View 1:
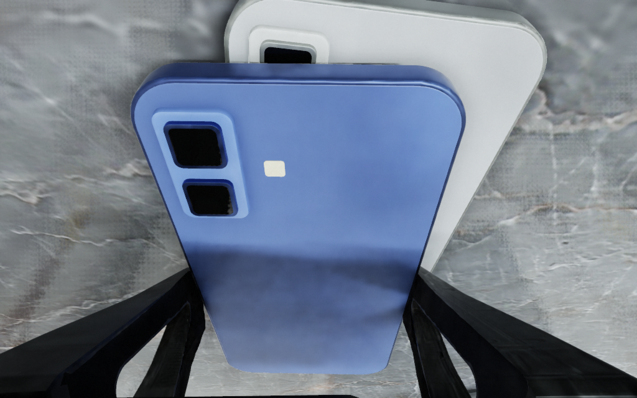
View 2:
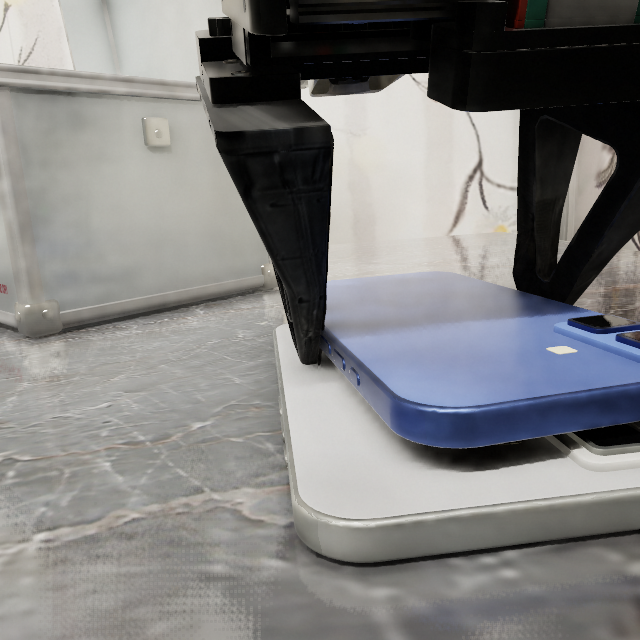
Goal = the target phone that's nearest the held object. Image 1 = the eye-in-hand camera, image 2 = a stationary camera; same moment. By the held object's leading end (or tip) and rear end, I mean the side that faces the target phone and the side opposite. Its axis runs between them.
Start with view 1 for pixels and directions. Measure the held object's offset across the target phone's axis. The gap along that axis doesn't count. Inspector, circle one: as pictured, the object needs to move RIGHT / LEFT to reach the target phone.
Right

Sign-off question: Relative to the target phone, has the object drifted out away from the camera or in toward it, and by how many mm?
Out away from the camera, 9 mm

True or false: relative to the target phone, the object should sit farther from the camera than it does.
False

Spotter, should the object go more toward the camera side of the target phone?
Yes

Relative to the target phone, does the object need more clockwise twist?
Yes.

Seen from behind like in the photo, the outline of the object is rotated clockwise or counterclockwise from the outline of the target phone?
counterclockwise

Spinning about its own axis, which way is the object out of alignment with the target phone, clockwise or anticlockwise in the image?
It's out anticlockwise.
